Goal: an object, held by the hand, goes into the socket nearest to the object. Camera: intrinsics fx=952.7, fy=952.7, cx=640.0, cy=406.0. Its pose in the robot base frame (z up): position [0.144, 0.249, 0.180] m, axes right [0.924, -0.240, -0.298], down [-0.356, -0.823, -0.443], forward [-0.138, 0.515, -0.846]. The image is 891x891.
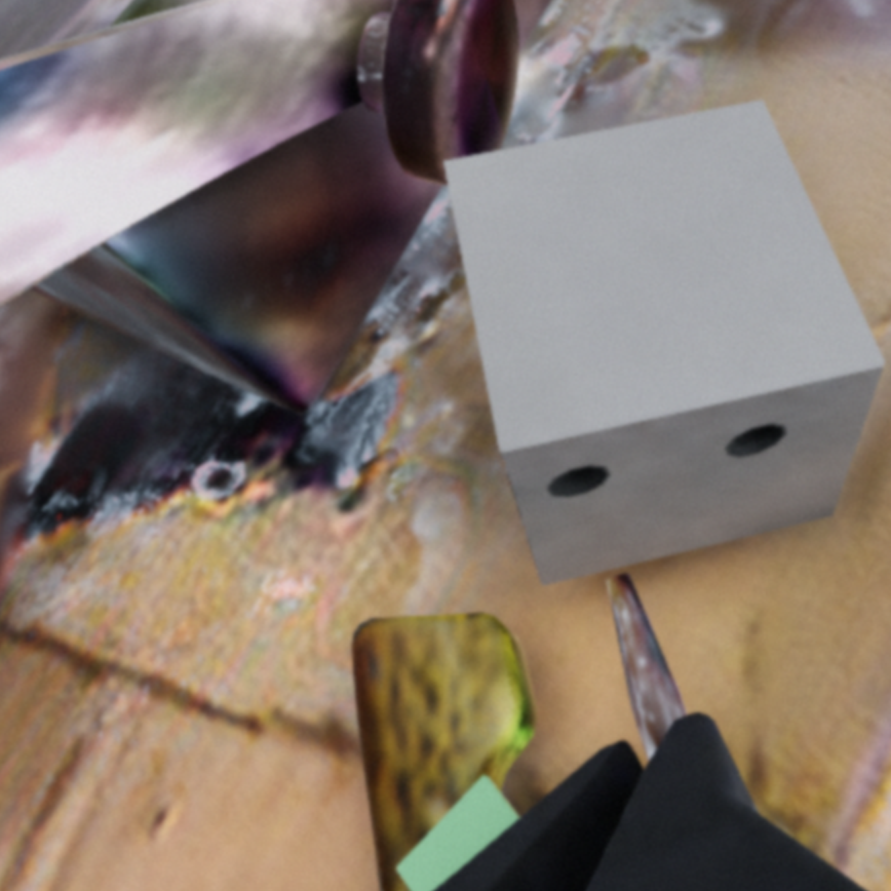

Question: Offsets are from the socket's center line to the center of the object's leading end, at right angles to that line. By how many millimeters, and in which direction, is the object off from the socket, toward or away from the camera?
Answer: 2.0 mm toward the camera
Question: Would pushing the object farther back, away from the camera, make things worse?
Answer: No
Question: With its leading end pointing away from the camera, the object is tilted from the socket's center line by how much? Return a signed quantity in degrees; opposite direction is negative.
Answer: -3
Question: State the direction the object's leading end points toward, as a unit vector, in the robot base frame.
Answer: [-0.04, 1.00, 0.06]
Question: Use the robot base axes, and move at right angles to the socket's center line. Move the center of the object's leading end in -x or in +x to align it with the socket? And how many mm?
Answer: -x, 2.2 mm
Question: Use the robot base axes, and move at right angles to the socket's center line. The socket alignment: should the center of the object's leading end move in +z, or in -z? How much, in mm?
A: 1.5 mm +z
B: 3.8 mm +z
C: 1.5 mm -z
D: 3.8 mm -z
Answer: C
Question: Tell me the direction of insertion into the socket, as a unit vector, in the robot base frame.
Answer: [0.00, 1.00, 0.00]
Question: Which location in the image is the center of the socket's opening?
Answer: (578, 481)
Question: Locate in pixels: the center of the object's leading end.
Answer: (617, 576)
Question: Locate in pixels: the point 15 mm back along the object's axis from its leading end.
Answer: (657, 707)
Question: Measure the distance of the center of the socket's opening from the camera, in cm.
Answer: 11.6 cm
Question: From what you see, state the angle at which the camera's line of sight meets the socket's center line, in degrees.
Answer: 62°
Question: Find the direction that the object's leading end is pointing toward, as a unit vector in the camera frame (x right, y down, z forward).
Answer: [-0.29, -0.83, 0.47]
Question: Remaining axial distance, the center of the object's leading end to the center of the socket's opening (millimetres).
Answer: 13.9 mm
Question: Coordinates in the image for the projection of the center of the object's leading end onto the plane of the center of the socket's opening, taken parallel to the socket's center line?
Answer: (591, 470)
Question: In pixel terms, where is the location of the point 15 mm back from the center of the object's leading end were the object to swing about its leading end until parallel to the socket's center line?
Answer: (650, 708)
